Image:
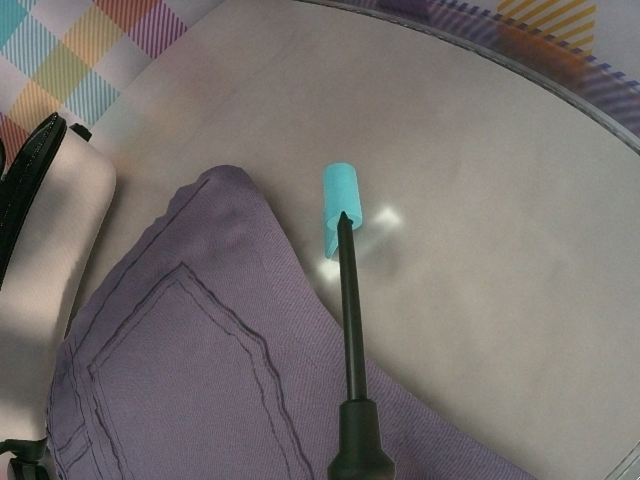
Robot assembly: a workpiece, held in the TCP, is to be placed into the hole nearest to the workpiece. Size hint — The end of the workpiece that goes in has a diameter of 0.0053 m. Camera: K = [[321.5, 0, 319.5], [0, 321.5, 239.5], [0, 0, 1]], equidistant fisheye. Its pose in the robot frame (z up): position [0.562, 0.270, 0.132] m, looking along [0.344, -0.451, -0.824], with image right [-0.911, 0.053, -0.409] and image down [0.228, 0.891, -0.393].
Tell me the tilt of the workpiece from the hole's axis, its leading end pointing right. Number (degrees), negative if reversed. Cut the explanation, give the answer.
1
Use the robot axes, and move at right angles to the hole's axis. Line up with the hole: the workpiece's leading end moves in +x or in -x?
+x
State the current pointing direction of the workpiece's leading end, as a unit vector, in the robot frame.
[0.06, -0.98, -0.21]
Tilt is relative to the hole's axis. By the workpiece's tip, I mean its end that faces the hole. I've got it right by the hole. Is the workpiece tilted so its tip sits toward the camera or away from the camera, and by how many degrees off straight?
Tip away from the camera, 12°
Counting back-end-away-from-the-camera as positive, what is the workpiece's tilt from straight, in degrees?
-12 degrees
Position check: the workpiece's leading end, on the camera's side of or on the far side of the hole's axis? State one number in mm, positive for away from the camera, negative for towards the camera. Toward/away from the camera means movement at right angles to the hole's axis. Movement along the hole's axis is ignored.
-8.5
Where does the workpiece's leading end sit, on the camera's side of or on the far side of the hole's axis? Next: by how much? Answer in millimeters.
8.5 mm to the camera's side
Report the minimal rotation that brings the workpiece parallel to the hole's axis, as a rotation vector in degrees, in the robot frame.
[-12, 0, -3]
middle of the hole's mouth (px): (344, 223)
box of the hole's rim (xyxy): [335, 218, 353, 227]
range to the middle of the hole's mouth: 12.4 cm
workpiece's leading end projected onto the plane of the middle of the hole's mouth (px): (343, 211)
